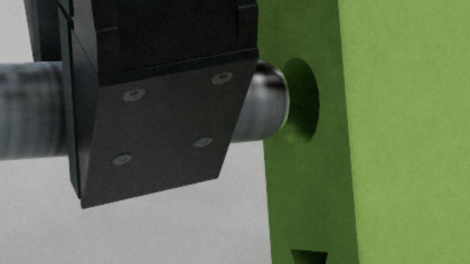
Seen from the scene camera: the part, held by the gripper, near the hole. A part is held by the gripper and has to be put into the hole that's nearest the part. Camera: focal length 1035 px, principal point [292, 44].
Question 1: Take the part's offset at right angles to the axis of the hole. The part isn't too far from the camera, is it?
No, it isn't.

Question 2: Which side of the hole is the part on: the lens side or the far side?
the lens side

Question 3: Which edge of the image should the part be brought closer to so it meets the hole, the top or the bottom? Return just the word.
bottom

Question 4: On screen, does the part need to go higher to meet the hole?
No
